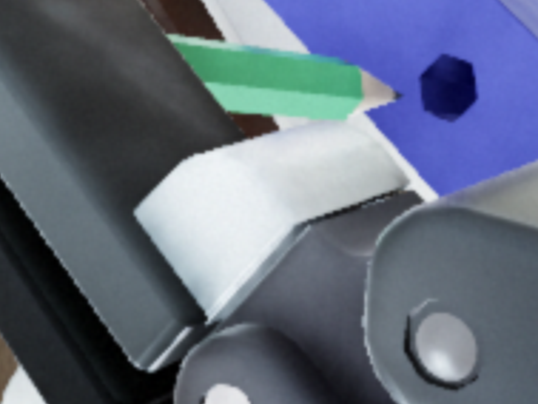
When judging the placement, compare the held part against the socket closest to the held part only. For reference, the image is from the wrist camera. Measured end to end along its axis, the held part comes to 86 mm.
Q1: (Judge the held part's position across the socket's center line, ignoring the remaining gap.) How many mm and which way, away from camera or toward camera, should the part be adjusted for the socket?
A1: 6 mm toward the camera.
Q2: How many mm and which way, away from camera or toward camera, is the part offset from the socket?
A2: 6 mm away from the camera.
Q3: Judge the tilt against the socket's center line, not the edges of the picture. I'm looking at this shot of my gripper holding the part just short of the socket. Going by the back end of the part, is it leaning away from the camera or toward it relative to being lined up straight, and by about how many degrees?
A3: Away from the camera, 8.4°
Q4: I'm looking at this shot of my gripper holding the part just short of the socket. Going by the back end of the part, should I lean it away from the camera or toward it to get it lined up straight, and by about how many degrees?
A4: Toward the camera, 8.4°
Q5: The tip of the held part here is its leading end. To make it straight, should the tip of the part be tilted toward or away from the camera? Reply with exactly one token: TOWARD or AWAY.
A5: AWAY
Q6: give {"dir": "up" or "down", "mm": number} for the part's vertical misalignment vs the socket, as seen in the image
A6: {"dir": "down", "mm": 2}
